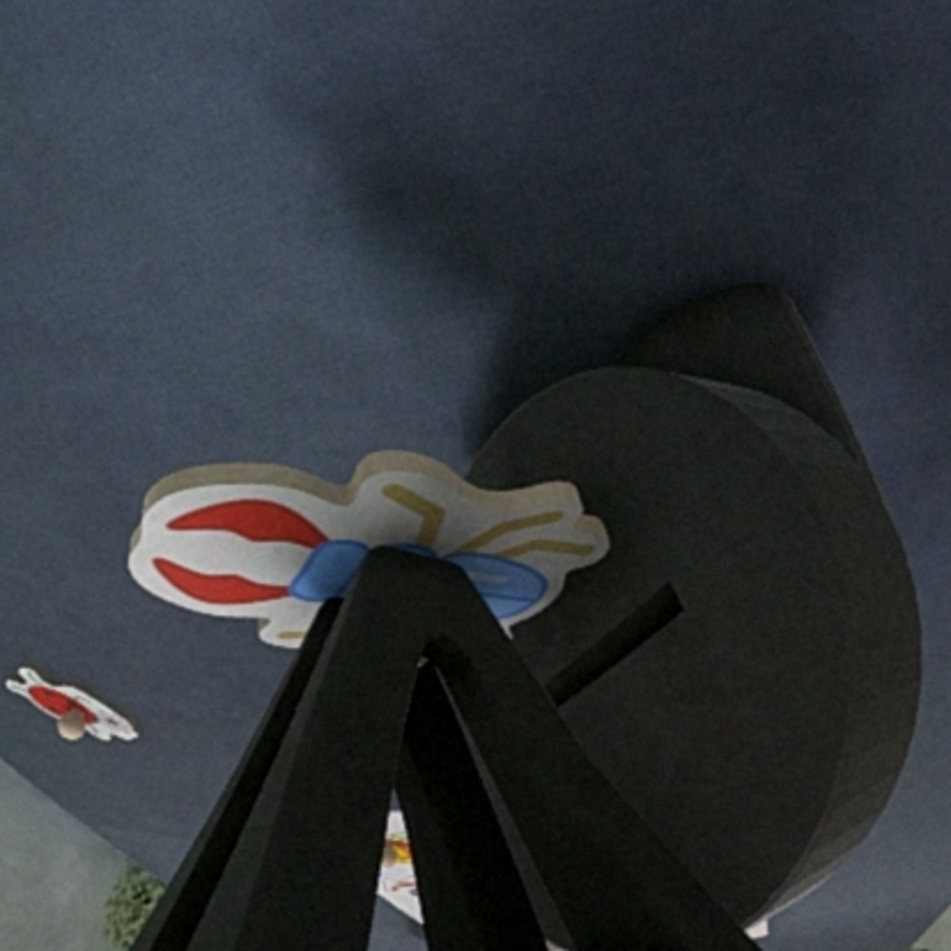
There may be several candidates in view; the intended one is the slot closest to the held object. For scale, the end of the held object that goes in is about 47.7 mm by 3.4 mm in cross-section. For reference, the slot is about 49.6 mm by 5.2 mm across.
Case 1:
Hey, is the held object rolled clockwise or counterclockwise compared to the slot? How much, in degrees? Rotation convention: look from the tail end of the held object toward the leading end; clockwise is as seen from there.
0.6° clockwise
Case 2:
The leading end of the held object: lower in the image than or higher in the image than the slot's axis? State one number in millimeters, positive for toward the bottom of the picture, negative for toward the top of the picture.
-13.8
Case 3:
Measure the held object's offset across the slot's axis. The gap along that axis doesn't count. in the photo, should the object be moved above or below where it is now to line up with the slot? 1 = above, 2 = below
2
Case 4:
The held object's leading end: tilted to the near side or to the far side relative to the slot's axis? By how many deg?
3.5° to the near side
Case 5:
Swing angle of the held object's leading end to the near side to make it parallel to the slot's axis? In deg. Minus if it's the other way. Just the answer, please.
-3.5
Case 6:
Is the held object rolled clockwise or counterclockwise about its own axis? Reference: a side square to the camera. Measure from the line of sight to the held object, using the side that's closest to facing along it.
Counterclockwise
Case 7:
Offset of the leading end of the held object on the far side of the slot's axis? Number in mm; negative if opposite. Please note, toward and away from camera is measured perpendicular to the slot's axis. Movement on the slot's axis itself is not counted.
0.8
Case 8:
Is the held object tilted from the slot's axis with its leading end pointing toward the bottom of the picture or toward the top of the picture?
Down
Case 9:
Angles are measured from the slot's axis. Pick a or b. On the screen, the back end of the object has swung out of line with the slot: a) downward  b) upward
b
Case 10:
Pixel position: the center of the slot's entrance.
[578, 675]
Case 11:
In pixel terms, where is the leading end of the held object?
[550, 593]
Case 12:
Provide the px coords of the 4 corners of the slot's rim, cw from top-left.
[494, 721], [669, 579], [684, 610], [502, 746]
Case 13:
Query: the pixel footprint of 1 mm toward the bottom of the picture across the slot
6.0
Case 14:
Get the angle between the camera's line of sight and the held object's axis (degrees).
53.3
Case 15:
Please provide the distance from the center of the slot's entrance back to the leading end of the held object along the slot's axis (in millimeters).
4.5
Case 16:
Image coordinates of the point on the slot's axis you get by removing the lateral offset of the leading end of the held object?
[558, 678]
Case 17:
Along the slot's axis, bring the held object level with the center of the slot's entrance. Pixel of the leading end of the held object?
[570, 592]
